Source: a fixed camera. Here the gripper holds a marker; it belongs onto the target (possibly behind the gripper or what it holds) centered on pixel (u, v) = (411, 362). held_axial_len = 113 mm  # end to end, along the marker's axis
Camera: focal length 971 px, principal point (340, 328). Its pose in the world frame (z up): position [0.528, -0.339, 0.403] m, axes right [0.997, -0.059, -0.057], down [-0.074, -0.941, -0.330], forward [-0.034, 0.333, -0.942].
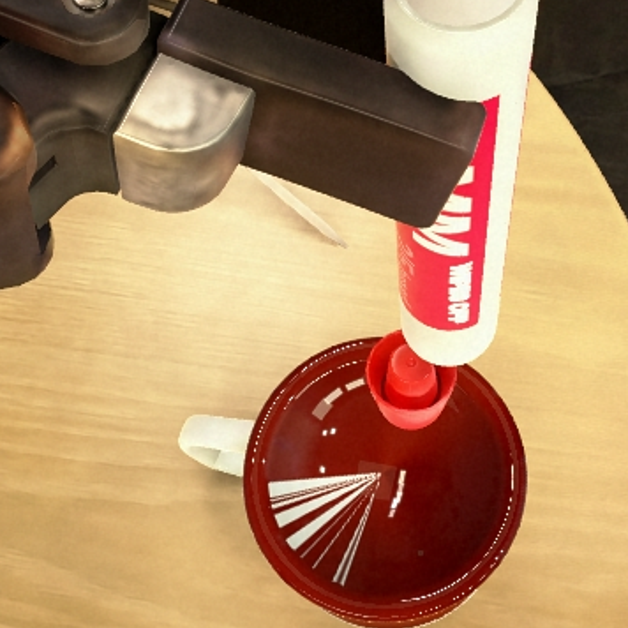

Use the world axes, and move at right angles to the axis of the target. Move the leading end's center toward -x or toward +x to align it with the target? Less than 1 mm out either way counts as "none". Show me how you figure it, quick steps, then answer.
Move to the right ≈ -6.6 mm, along [0.98, -0.18, 0.00]
Move away from the viewer ≈ -4.7 mm, along [0.18, 0.98, 0.00]
x: -6.6 × 0.98 + -4.7 × 0.18 = -7.3 mm
=> -x
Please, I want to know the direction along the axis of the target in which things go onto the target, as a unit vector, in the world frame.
[0.00, 0.00, -1.00]
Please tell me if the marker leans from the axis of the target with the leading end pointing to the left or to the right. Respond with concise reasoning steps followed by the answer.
Leading end at (448, 323)
50 mm back along its center line: (453, 186)
If it were straight, that would be at (465, 207)
The difference has a component of 13.2 px to the left
At about 6.94 px/mm, that's 13.2 / 6.94 = 1.9 mm
Its back end leans asin(1.9 / 50) = 2° that way, so its leading end points to the right
=> right
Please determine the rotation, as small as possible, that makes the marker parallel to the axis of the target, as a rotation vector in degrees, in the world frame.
[4, 1, 0]
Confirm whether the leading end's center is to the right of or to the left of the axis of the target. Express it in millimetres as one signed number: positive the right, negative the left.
+6.6
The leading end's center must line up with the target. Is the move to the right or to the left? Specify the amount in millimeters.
left, 6.6 mm
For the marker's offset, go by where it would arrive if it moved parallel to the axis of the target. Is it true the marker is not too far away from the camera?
No
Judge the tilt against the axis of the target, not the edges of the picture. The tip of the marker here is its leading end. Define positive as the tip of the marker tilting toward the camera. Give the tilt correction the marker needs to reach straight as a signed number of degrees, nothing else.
-4
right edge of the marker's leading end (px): (496, 327)
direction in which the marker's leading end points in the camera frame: [0.09, 0.39, 0.92]
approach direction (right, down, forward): [0.06, 0.33, 0.94]
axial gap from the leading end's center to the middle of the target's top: 12.1 mm
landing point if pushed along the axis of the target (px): (445, 343)
